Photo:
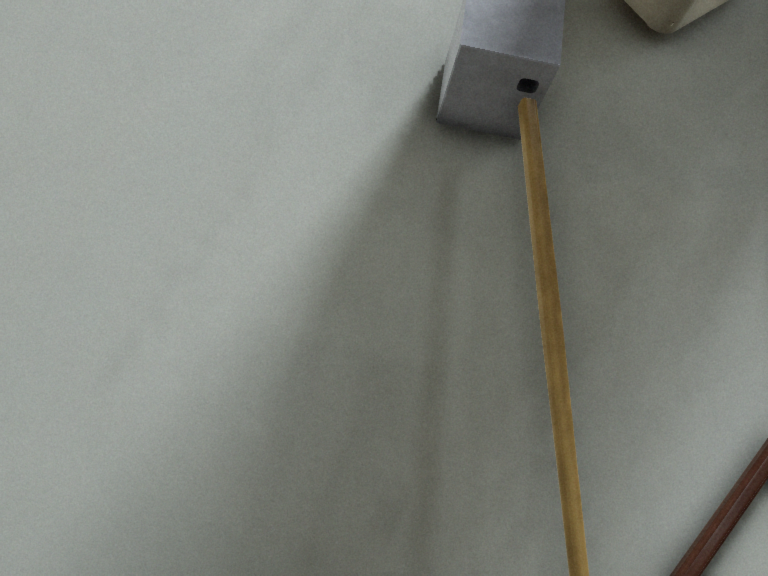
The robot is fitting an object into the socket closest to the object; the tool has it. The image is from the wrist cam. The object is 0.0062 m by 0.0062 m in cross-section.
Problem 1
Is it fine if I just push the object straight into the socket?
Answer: No. Tilt the object's back end 9 degrees to the left and 4 degrees away from the viewer, pivoting on its leading end. Roll it 5 degrees anticlockwise, as seen from its back end. Then push it straight in.

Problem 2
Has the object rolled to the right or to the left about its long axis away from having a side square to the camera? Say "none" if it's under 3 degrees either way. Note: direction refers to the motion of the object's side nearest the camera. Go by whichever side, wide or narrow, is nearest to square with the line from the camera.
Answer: Right
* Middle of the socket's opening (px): (527, 85)
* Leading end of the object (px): (526, 102)
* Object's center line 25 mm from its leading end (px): (532, 153)
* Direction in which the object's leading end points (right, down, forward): [0.01, -0.88, 0.48]
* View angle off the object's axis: 48 degrees

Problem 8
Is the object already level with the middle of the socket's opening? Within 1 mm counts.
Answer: No
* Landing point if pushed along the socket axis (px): (528, 85)
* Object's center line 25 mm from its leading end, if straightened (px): (521, 157)
